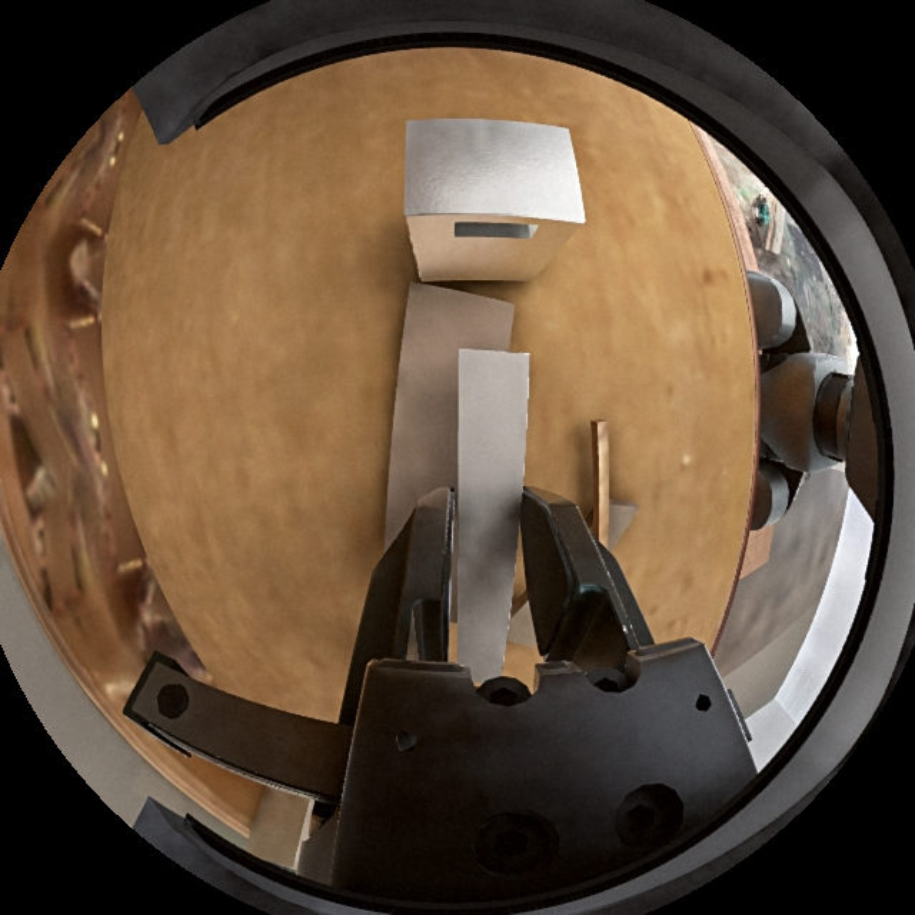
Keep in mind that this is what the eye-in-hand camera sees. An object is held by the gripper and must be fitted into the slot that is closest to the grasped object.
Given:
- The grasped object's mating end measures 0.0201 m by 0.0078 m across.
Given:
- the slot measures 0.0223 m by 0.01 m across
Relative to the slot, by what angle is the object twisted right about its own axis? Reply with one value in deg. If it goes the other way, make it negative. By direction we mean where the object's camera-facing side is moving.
-11
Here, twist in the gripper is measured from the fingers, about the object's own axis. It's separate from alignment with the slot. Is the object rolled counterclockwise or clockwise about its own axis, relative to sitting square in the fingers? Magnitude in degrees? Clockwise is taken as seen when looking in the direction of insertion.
Counterclockwise, 8 degrees
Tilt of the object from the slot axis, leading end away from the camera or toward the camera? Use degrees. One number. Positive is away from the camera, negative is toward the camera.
-1
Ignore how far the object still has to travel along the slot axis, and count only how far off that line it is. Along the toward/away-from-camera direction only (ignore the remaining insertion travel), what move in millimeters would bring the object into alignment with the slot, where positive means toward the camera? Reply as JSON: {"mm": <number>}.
{"mm": 9.7}
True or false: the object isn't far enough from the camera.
False
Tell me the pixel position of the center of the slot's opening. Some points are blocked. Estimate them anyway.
(494, 230)
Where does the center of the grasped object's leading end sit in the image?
(494, 350)
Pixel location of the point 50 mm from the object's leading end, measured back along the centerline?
(487, 513)
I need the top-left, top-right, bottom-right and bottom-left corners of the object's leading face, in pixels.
(458, 348), (529, 351), (528, 353), (462, 351)
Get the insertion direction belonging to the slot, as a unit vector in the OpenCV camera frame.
[-0.03, -0.98, -0.22]
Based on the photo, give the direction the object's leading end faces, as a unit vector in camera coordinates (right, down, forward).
[0.02, -0.97, -0.23]
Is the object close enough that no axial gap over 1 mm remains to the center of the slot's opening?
No
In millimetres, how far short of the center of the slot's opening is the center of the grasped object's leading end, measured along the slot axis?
34.0 mm
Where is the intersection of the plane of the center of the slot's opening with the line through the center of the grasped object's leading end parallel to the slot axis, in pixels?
(490, 243)
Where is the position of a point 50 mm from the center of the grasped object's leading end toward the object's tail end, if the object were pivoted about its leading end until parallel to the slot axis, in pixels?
(496, 514)
